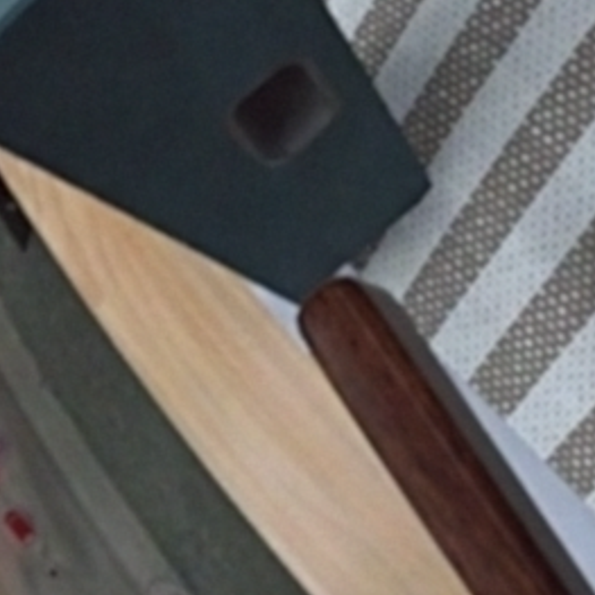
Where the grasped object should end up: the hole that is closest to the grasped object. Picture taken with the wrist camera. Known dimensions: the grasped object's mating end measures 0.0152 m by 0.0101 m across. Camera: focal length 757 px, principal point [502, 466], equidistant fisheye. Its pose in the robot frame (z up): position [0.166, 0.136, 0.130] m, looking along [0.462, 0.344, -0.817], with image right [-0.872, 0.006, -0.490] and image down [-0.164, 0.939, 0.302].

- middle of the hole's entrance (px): [285, 114]
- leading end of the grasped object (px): [334, 293]
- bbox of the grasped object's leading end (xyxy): [290, 265, 376, 318]
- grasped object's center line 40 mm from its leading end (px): [516, 566]
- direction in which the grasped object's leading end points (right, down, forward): [-0.56, -0.82, 0.08]
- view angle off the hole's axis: 54°
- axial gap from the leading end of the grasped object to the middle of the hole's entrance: 26.8 mm
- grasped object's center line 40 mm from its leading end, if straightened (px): [537, 551]
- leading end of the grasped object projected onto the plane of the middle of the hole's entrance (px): [228, 156]
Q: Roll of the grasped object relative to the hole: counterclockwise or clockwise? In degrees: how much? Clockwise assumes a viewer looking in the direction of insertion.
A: counterclockwise, 9°
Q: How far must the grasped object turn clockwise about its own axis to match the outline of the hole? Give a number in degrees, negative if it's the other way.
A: 9
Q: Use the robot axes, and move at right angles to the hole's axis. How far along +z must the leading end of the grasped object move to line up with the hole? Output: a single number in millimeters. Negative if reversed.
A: -6.0
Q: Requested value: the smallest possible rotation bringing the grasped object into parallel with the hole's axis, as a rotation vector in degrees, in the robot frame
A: [-2, -2, 3]
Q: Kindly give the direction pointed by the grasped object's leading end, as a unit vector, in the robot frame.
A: [0.66, -0.75, -0.04]
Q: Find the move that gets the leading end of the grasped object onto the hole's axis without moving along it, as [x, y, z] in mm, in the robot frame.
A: [-5.4, -5.3, -6.0]
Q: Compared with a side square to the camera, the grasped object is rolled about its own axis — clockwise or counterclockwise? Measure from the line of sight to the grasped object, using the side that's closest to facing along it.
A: counterclockwise
